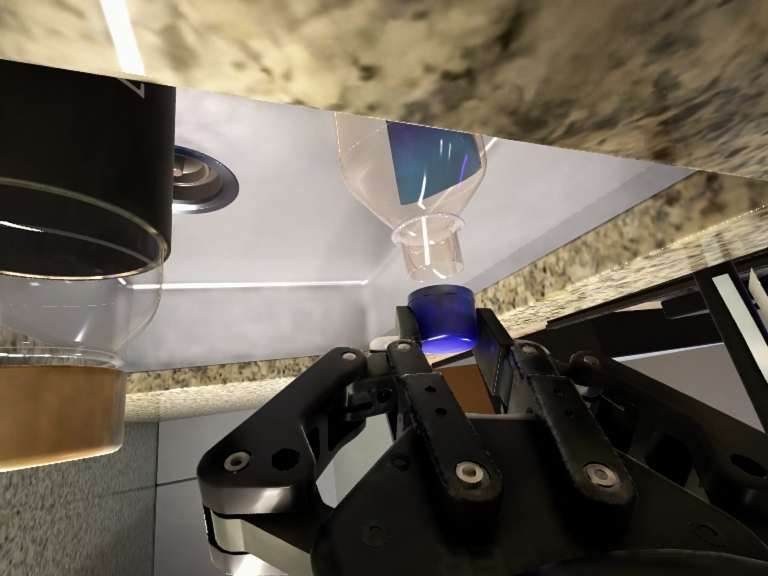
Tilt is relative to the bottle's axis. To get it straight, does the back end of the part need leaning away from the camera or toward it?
Away from the camera
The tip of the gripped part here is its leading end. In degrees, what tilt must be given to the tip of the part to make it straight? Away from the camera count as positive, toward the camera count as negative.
-7°
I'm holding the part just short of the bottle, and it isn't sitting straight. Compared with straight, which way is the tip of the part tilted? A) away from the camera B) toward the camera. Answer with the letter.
A
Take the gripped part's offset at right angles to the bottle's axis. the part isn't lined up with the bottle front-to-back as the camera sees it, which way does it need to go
forward, toward the camera
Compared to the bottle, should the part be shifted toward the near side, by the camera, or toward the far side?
Toward the near side, 12.9 mm.
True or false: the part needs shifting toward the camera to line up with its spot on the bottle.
True
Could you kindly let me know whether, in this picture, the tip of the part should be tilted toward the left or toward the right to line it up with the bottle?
The tip should be tilted toward the left.
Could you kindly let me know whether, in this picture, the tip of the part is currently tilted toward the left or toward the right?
The tip is tilted toward the right.
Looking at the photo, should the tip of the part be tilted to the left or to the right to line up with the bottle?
To the left.
